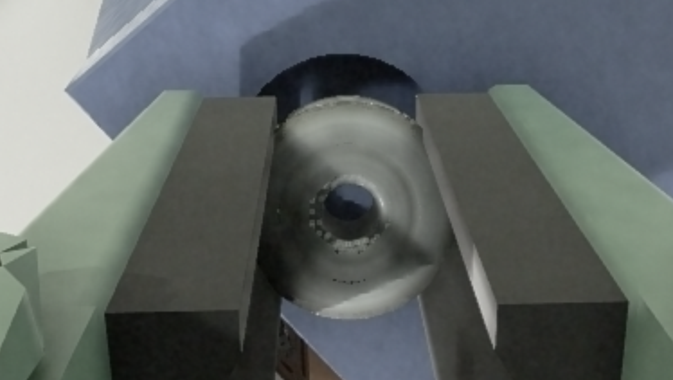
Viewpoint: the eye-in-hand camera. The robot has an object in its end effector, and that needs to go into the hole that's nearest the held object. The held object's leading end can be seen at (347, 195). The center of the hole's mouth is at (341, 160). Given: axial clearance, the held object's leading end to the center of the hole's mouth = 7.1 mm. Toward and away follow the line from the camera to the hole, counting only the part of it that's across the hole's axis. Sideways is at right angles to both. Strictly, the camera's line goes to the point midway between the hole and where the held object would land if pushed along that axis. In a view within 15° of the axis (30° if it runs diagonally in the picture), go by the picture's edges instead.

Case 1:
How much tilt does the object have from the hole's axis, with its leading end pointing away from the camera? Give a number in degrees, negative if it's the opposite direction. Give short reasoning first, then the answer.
If it were straight, the object would be seen about 20° from end-on
It's seen about 9° from end-on
Its rear end leans 20 - 9 = 11° toward the camera, so its leading end points away from the camera
So: 11

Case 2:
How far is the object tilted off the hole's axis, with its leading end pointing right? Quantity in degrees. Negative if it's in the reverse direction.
2

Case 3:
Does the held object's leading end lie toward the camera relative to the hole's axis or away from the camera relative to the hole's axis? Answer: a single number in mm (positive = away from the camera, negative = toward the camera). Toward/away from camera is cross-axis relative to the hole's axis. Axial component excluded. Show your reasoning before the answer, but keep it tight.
Leading end at (347, 195), hole at (341, 160)
Gap along the axis ≈ 7.1 mm
Pushed straight in, it lands at (340, 176)
Its miss has a component of 14.3 px away from the camera
Scale that way ≈ 8.11 px/mm
Offset = 14.3 / 8.11 = 1.8 mm
So: 1.8
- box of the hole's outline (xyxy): [233, 53, 446, 259]
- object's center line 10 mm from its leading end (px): (349, 210)
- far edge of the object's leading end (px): (382, 285)
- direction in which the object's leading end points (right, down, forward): [-0.02, -0.17, 0.98]
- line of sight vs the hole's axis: 18 degrees
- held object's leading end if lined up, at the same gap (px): (348, 178)
